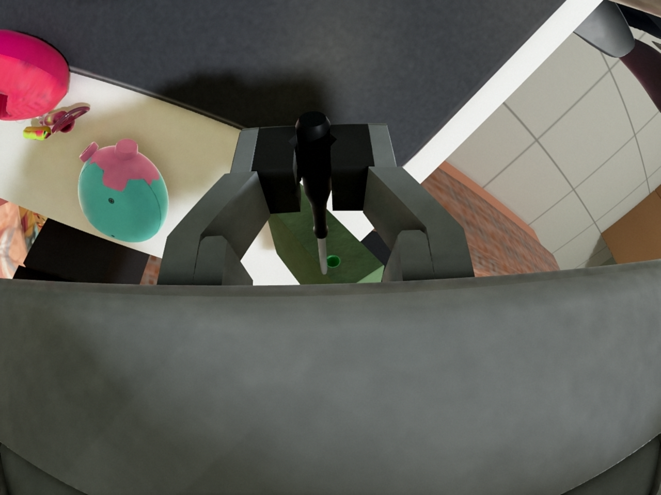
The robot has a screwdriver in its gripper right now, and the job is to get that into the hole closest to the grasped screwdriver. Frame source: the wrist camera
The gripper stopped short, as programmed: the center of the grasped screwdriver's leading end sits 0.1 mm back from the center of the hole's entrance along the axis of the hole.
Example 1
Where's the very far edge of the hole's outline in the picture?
(332, 255)
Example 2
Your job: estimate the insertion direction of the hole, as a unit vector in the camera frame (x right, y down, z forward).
[0.02, 0.61, 0.79]
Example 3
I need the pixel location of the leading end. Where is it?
(324, 273)
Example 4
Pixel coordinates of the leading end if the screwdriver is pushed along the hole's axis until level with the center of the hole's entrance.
(324, 273)
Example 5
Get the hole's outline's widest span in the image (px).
14 px
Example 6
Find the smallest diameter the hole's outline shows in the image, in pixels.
11 px
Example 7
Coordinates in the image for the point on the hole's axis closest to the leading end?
(332, 261)
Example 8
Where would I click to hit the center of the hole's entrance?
(332, 261)
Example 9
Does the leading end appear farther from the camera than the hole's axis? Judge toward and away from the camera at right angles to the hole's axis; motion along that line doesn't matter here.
No
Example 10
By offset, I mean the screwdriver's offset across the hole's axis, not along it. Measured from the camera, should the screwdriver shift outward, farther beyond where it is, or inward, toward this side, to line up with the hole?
Outward
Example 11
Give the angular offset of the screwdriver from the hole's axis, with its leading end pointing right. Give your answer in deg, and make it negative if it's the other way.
0
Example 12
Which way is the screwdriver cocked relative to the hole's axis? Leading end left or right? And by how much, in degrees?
0°
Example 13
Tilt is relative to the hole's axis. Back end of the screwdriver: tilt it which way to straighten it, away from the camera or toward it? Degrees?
Away from the camera, 8°
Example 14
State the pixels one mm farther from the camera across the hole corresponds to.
1.6
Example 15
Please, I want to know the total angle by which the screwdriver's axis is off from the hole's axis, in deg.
8°
